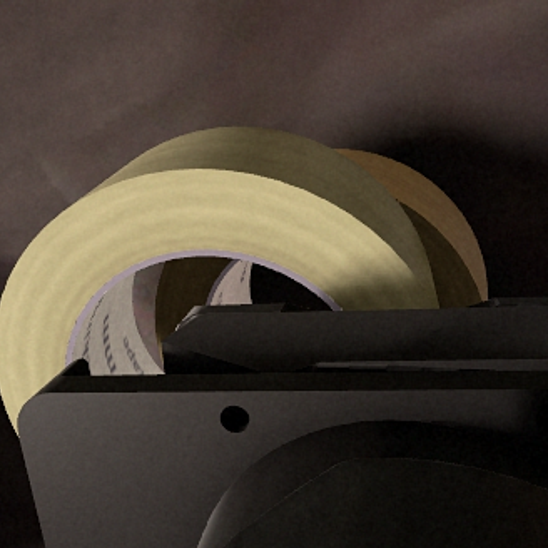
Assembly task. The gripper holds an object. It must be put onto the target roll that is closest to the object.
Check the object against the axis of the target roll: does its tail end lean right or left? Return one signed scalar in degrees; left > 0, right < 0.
-8

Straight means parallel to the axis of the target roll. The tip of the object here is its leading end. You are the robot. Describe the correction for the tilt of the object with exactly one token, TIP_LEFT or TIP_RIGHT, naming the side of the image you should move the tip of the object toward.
TIP_RIGHT

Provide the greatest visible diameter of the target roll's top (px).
342 px

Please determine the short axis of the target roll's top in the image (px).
302 px

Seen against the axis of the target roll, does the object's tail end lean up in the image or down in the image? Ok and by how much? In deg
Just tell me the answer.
down, 3°

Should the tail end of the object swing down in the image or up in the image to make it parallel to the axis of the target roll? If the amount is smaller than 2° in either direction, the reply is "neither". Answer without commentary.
up

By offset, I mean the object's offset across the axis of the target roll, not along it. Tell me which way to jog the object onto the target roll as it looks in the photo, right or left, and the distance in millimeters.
Right, 17.0 millimeters

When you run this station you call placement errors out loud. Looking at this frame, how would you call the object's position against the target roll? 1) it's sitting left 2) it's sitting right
1

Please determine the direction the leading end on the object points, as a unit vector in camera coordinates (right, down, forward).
[0.08, -0.46, 0.89]

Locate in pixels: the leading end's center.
(250,314)

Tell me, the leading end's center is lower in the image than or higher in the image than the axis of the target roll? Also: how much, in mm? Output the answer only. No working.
higher, 15.4 mm

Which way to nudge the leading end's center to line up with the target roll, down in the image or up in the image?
down

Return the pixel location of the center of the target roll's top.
(313,347)

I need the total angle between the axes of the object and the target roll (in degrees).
9°
